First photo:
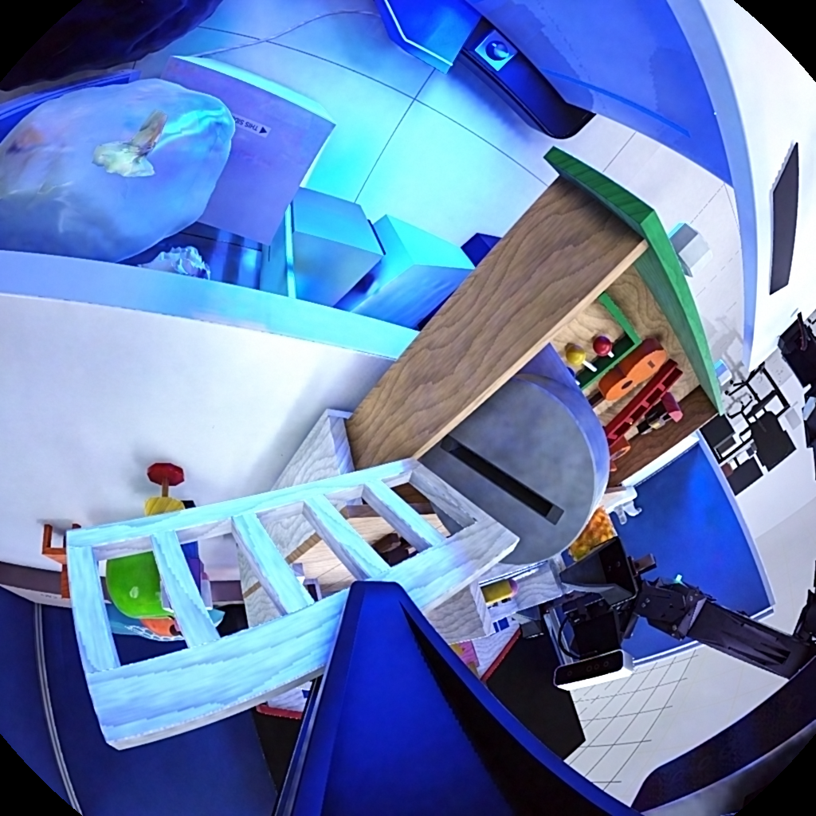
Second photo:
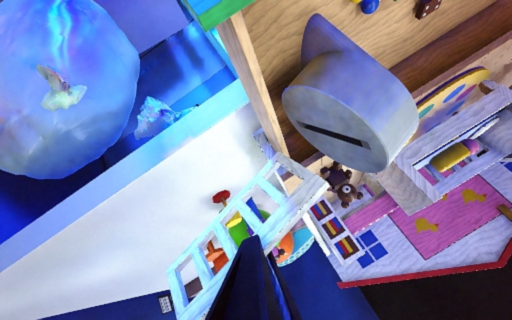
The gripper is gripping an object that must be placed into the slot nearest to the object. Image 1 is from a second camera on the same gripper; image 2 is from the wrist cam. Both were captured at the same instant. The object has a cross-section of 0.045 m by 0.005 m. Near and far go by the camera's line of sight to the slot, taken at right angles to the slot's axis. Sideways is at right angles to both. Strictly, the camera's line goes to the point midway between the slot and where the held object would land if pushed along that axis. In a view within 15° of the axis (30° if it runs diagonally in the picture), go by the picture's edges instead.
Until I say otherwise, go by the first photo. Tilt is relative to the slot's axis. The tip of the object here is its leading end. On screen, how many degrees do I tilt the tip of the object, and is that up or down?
3°, up
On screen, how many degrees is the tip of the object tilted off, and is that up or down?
3°, down
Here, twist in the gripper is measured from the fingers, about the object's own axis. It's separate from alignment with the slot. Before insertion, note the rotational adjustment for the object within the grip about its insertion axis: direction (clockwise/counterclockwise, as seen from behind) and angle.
Clockwise, 2°
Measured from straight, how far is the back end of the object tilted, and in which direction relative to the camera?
2°, away from the camera
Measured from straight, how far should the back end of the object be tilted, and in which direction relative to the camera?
2°, toward the camera
